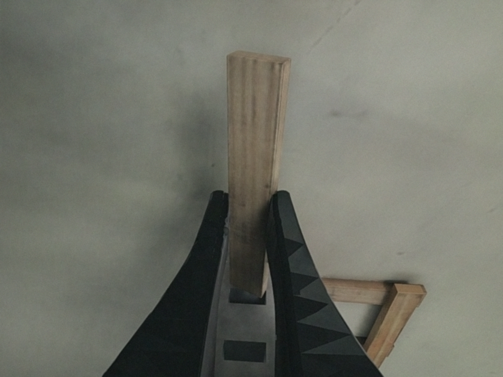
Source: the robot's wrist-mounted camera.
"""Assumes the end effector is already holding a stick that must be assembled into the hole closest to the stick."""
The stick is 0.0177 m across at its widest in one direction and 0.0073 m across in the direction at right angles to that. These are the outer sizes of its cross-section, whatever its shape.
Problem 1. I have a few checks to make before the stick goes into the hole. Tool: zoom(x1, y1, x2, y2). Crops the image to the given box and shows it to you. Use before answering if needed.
zoom(170, 200, 320, 350)
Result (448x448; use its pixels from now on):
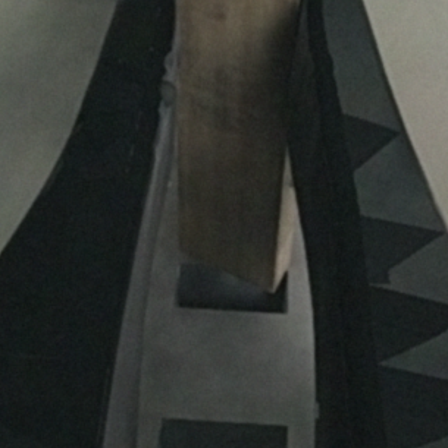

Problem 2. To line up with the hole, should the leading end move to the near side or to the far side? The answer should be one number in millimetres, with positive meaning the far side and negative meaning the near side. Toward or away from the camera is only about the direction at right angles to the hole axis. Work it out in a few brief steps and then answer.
Leading end at (234, 257), hole at (232, 288)
Gap along the axis ≈ 6.4 mm
Pushed straight in, it lands at (232, 280)
Its miss has a component of 7.9 px to the far side
Scale that way ≈ 5.03 px/mm
Offset = 7.9 / 5.03 = 1.6 mm
So: -1.6

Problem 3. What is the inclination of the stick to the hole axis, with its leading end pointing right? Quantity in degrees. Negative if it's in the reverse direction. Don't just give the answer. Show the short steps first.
Leading end at (234, 257)
50 mm back along its center line: (245, 33)
If it were straight, that would be at (248, 27)
The difference has a component of 3.4 px left
At about 7.37 px/mm, that's 3.4 / 7.37 = 0.5 mm
Its tail end leans asin(0.5 / 50) = 1° that way, so its leading end points right
So: 1

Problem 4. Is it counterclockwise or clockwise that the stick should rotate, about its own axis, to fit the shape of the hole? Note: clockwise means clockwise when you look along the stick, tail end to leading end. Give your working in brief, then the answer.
Across its leading end, its midline runs from (187, 237) to (282, 277)
Matched to the hole, that would run from (181, 254) to (286, 259)
So it's rolled about 23° clockwise
So: Counterclockwise

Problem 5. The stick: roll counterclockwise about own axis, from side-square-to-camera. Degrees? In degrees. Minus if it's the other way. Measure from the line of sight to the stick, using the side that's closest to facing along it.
-24

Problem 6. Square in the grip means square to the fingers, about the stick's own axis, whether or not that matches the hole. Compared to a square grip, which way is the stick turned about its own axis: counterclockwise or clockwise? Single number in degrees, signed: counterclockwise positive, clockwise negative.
-25

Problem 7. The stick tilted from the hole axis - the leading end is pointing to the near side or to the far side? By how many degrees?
1° to the far side

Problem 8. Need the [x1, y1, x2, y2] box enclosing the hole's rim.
[173, 263, 288, 314]

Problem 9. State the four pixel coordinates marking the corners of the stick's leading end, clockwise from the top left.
(197, 221), (291, 260), (273, 295), (177, 253)

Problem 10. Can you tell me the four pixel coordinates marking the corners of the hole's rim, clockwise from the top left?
(178, 263), (288, 270), (288, 314), (173, 307)

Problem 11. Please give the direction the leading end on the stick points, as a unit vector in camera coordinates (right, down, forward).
[-0.04, 0.80, 0.60]

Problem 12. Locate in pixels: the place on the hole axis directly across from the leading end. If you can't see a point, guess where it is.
(233, 264)
